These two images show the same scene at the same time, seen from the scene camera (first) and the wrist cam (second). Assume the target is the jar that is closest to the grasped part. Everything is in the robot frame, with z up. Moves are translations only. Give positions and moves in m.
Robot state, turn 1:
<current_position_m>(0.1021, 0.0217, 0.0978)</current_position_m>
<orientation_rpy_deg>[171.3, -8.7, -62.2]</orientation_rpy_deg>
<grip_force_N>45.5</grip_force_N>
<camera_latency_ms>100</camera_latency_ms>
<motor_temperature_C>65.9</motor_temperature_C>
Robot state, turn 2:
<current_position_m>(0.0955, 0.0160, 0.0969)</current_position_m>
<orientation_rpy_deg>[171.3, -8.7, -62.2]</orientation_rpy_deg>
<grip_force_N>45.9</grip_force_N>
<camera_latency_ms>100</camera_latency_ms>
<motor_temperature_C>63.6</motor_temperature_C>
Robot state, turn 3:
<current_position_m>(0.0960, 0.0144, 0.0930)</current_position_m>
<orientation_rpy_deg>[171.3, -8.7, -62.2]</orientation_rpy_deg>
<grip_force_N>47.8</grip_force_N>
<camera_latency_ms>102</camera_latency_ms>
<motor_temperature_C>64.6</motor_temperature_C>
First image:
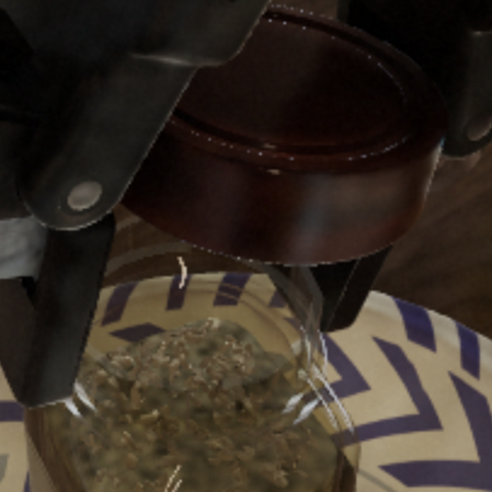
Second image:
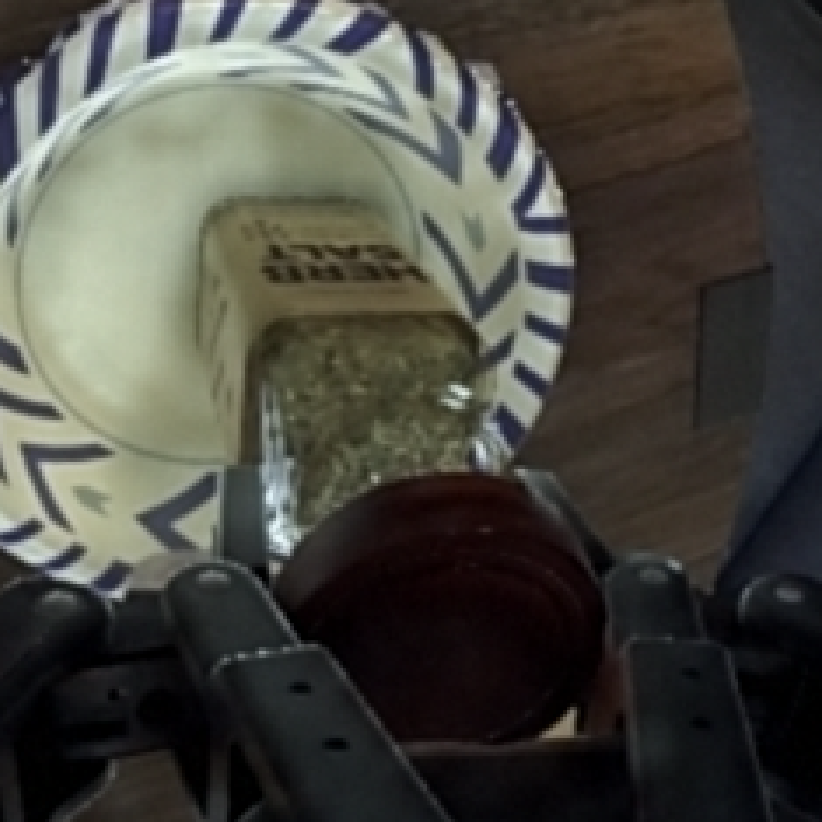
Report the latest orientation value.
[171.3, -8.7, -62.2]
